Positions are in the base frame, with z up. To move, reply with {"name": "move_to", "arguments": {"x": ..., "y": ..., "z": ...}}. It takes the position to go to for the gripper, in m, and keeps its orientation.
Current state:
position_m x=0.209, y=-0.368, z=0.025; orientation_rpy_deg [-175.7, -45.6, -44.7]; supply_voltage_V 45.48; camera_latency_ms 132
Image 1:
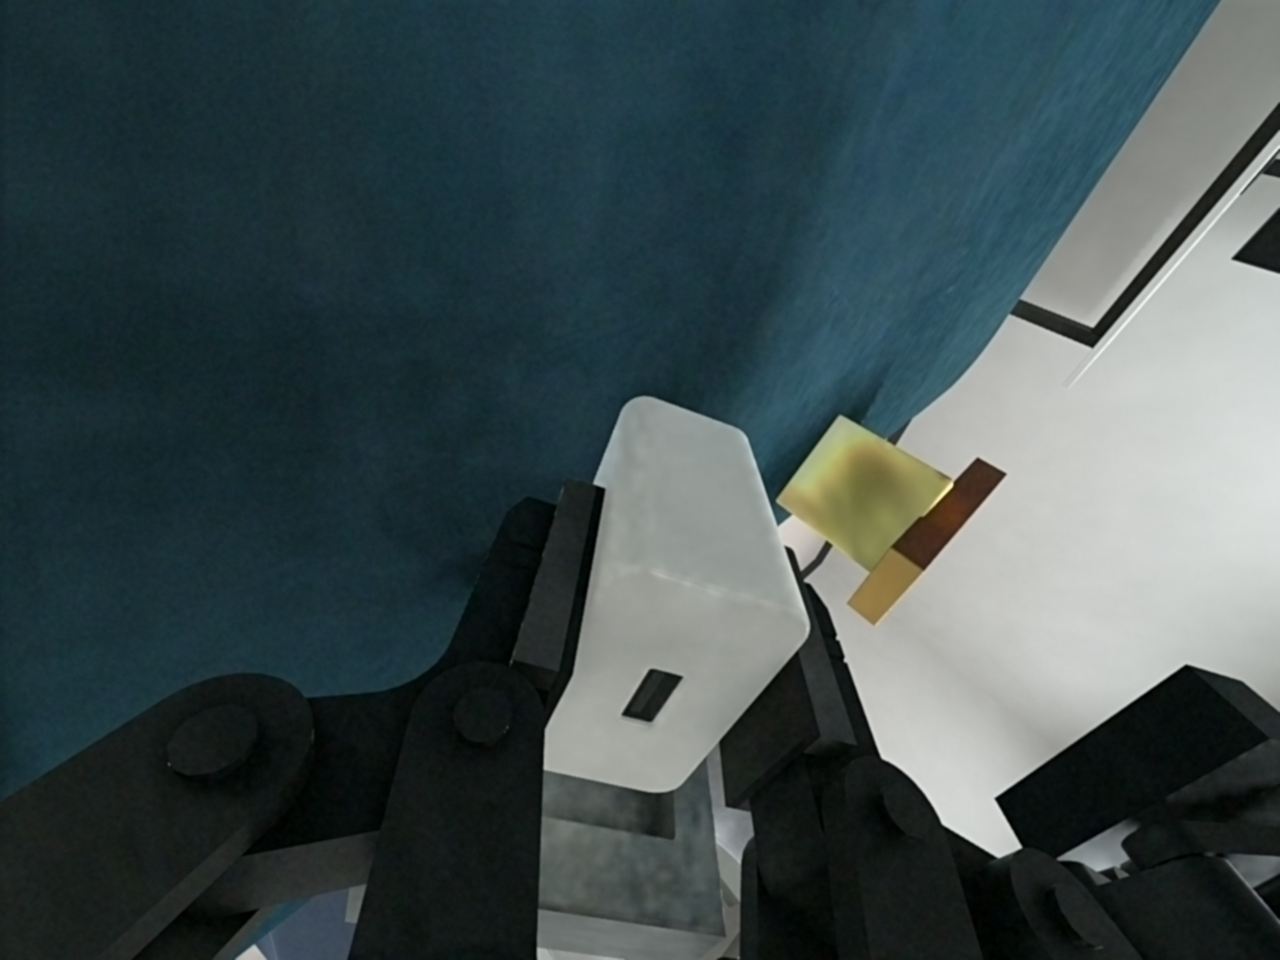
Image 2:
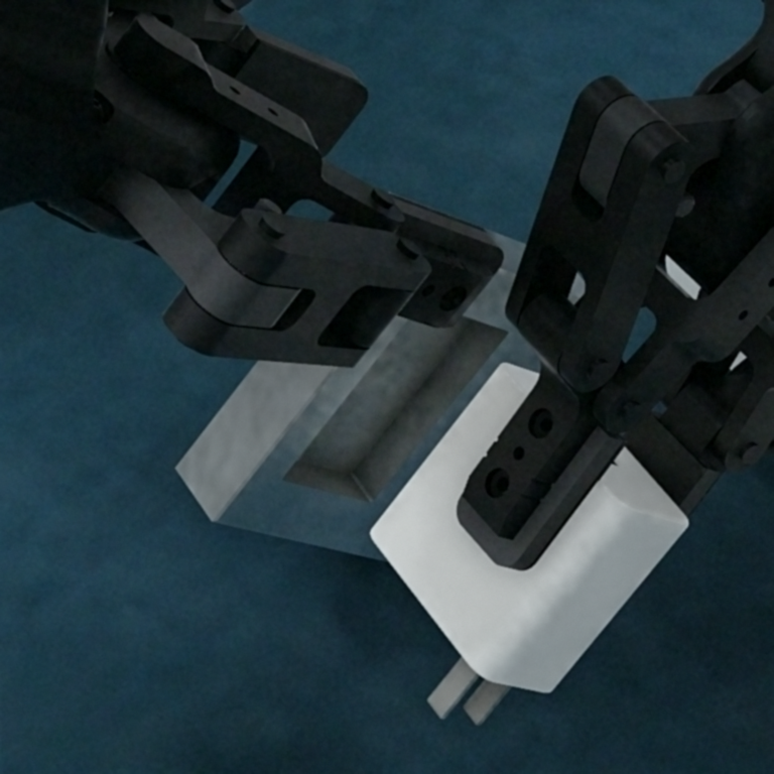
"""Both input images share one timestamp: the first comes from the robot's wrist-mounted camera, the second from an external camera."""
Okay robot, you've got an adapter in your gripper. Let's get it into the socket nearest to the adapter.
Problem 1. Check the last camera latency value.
132 ms
